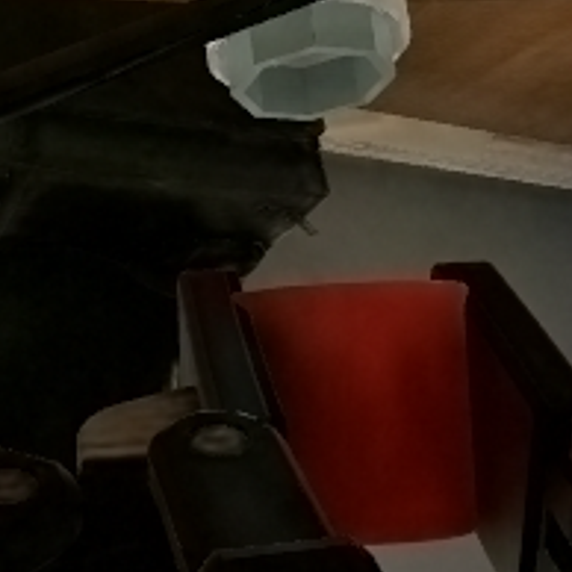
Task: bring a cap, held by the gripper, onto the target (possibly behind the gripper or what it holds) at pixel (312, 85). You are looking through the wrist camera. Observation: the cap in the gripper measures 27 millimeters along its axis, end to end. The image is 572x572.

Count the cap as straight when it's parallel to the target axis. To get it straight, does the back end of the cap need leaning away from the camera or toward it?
Toward the camera

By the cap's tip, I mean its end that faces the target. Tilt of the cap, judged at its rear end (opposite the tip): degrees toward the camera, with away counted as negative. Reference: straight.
-14.2°

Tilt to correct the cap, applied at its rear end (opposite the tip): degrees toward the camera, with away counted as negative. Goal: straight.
14.2°

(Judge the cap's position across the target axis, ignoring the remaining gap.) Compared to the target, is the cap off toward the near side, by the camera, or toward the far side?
Toward the far side, 1.7 mm.

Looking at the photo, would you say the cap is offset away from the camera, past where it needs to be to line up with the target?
Yes

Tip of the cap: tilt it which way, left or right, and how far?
4.1° to the left

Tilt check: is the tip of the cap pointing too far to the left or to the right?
right

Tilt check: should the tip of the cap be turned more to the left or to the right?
left
